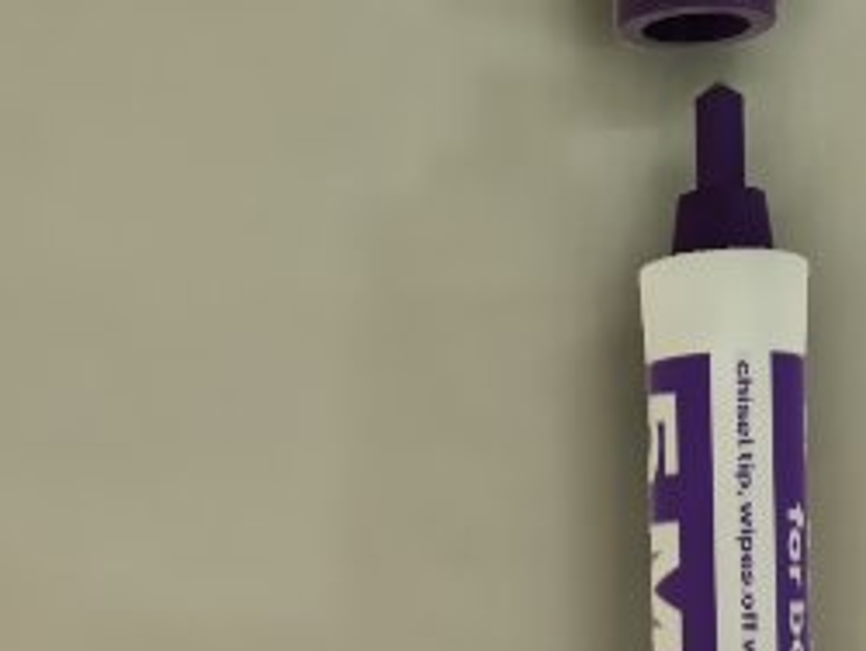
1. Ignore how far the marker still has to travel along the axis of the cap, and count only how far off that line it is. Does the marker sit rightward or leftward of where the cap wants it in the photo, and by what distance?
Rightward, 2.3 mm
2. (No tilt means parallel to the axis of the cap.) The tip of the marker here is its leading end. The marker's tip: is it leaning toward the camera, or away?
away
